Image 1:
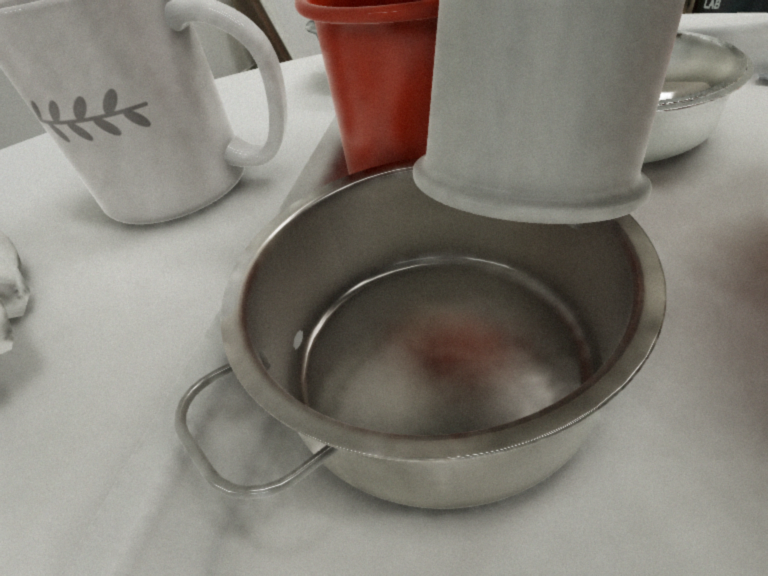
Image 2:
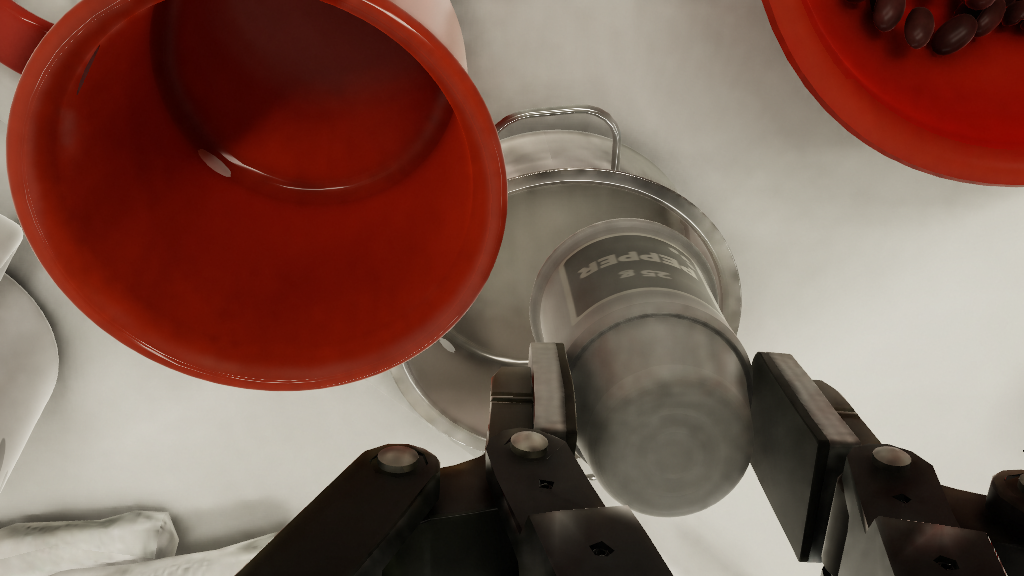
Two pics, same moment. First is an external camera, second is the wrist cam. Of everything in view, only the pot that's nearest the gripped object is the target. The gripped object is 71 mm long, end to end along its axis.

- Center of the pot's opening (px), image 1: [426, 256]
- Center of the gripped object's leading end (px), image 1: [523, 182]
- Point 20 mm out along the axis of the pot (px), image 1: [418, 182]
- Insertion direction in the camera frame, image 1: [0.15, 0.72, 0.68]
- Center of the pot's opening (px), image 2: [564, 331]
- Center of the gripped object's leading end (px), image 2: [622, 307]
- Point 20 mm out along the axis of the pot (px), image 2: [574, 378]
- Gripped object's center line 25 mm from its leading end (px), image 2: [636, 347]
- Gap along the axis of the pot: 0.0157 m
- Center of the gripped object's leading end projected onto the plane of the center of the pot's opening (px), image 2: [611, 272]
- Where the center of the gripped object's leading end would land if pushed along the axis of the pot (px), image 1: [519, 241]
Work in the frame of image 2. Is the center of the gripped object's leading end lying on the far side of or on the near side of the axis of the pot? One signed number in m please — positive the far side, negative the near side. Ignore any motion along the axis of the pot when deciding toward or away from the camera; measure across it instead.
-0.0146
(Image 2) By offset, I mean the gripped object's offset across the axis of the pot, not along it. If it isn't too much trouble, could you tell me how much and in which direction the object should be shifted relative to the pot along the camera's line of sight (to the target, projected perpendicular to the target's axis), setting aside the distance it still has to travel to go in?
14.6 mm away from the camera
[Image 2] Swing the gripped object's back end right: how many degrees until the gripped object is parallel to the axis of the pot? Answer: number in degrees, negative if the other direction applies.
+1
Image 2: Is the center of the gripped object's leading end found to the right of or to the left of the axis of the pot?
Right
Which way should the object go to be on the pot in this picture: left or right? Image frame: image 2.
left
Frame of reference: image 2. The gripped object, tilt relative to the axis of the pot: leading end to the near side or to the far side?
Far side
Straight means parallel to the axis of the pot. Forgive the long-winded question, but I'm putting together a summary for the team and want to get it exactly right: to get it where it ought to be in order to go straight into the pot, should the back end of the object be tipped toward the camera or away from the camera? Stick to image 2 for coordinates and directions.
Away
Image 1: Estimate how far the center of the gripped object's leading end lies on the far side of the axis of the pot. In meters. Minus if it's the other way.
+0.0046
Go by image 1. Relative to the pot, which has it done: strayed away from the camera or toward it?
away
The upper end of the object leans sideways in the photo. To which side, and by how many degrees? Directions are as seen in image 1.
Right, 7°
